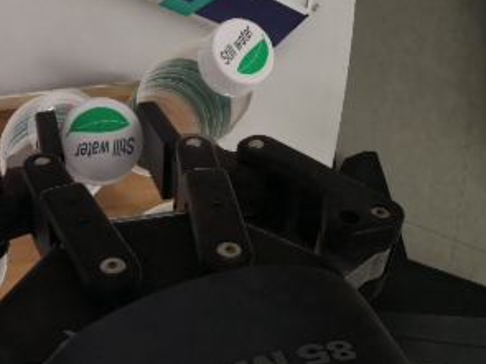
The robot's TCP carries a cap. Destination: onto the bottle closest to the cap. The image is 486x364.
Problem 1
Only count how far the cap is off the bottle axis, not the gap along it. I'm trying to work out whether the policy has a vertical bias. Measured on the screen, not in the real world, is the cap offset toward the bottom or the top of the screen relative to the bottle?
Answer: Bottom
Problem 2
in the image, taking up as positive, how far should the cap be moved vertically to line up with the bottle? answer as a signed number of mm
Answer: +11.7 mm
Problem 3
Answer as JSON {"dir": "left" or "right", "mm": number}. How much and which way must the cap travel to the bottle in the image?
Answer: {"dir": "left", "mm": 10.8}
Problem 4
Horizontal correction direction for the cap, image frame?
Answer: left
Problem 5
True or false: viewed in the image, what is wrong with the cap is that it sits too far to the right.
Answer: True
